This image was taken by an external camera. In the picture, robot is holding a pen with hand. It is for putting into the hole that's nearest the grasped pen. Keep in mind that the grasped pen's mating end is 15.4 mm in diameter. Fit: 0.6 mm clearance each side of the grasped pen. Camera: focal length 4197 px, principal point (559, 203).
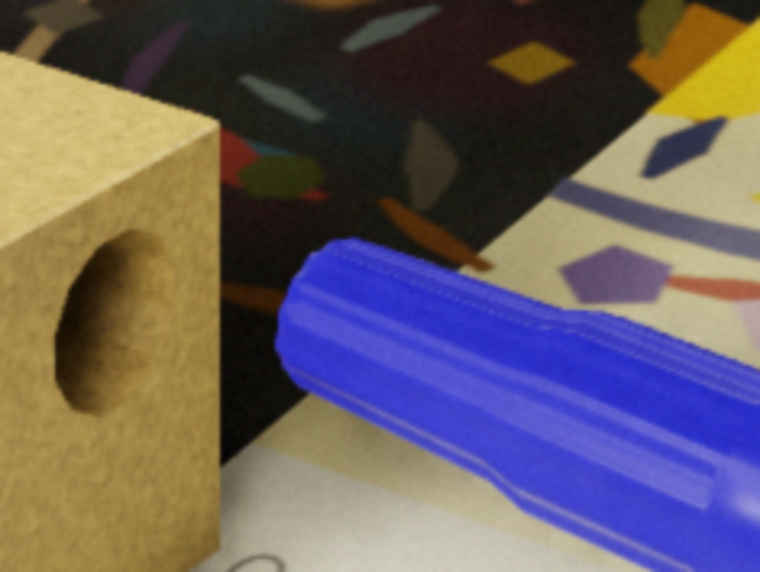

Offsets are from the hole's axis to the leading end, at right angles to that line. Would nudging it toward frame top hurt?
Yes
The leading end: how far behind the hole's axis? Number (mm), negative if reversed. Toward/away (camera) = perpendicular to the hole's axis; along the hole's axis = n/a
5.3
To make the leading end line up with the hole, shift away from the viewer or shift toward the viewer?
Toward
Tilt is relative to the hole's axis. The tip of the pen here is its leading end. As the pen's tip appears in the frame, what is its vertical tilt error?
Tip tilted up
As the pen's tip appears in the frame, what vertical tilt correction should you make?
Tip tilted down
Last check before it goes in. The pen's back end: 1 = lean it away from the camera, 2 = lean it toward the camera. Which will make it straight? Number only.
2
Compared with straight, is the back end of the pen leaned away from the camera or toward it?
Away from the camera
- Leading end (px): (315, 306)
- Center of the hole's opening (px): (115, 322)
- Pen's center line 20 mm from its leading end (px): (512, 388)
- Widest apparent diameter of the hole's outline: 195 px
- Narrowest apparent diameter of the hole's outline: 107 px
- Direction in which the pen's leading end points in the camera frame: [-0.84, -0.34, 0.42]
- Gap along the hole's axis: 15.1 mm
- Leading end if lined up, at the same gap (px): (257, 372)
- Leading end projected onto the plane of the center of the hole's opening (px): (174, 258)
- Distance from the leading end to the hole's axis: 8.8 mm
